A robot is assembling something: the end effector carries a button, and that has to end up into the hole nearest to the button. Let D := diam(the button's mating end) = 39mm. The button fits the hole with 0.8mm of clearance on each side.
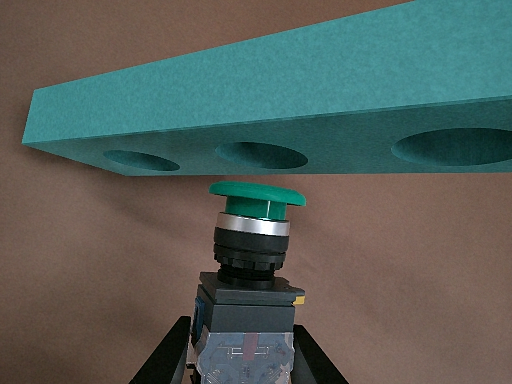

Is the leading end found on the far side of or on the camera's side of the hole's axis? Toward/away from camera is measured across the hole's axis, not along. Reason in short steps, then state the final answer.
Leading end at (258, 184), hole at (261, 157)
Gap along the axis ≈ 14.3 mm
Pushed straight in, it lands at (262, 150)
Its miss has a component of 6.9 px towards the camera
Scale that way ≈ 0.65 px/mm
Offset = 6.9 / 0.65 = 10.6 mm
Final answer: Camera's side
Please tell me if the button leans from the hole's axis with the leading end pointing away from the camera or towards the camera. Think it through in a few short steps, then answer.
If it were straight, the button would be seen about 79° from end-on
It's seen about 86° from end-on
Its tail end leans 86 - 79 = 7° away from the camera, so its leading end points towards the camera
Final answer: Towards
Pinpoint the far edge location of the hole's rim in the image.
(260, 167)
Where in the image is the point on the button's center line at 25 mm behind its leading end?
(250, 246)
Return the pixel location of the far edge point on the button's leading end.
(258, 186)
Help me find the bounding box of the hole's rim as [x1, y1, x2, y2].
[215, 142, 307, 169]
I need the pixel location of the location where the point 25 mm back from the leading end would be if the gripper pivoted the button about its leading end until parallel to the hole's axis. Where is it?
(250, 246)
